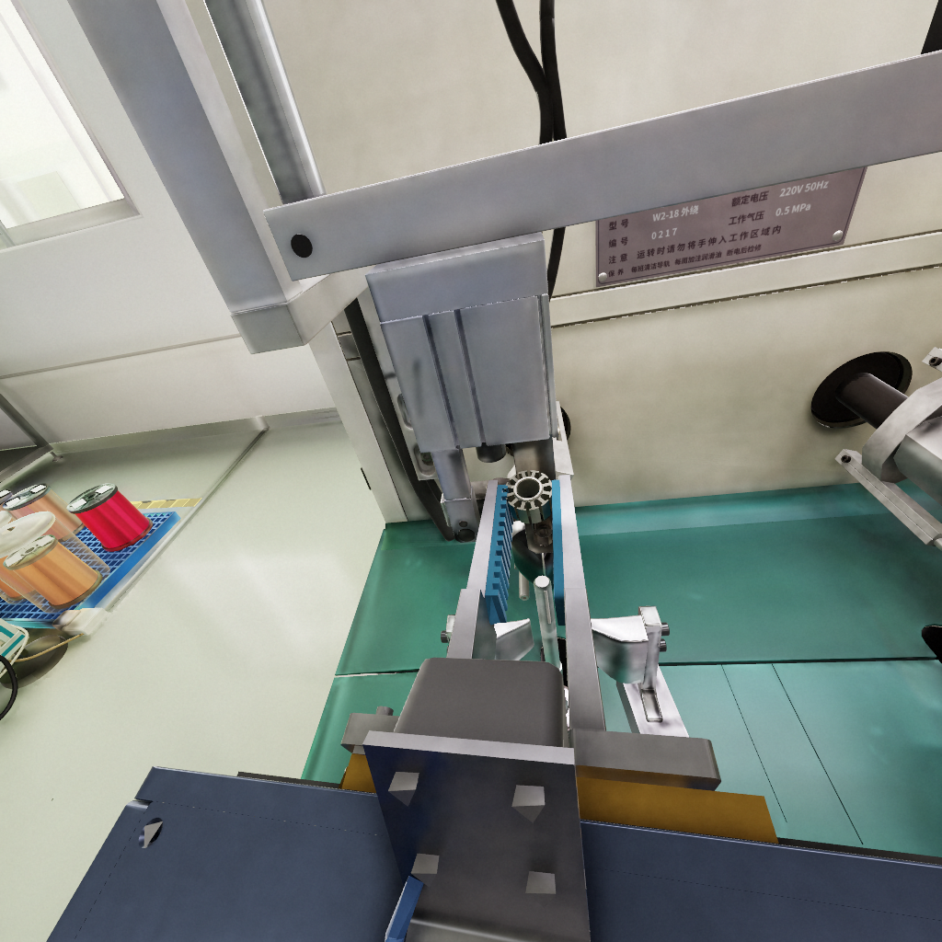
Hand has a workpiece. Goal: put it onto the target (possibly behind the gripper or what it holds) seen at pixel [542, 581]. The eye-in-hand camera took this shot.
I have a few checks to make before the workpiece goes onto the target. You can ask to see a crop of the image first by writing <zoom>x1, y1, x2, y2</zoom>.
<zoom>440, 470, 630, 660</zoom>
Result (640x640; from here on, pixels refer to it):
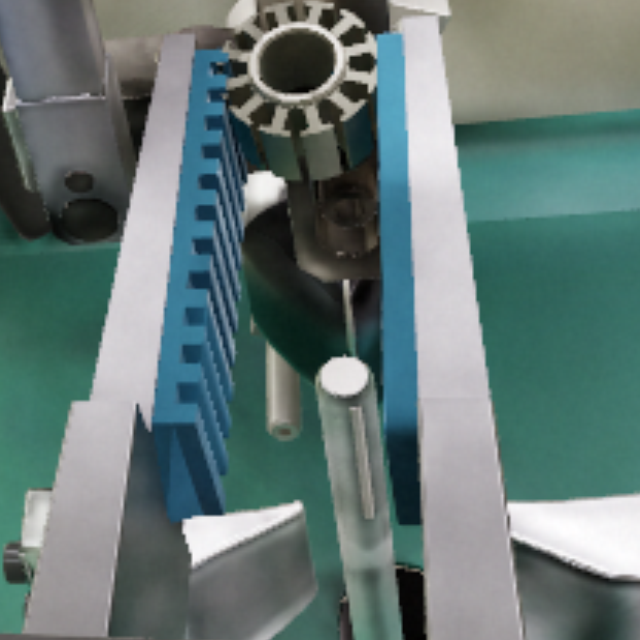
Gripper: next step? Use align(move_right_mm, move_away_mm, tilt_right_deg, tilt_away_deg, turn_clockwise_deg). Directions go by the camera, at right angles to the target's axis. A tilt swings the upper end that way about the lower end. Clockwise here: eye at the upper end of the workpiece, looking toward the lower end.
align(0.2, -5.9, 3, 15, 0)
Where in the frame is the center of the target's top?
[343, 375]
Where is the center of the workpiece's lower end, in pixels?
[308, 117]
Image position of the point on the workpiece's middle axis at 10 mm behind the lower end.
[297, 68]
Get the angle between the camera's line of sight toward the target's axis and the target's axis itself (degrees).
38°
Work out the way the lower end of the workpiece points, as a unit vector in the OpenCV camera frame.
[0.23, 0.59, 0.77]
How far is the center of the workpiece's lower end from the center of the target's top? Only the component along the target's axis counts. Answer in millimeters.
38.7 mm
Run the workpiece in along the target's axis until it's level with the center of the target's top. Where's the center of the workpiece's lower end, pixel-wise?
[337, 338]
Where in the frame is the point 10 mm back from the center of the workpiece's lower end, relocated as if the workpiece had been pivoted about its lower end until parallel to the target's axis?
[299, 49]
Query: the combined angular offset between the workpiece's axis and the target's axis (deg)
15°
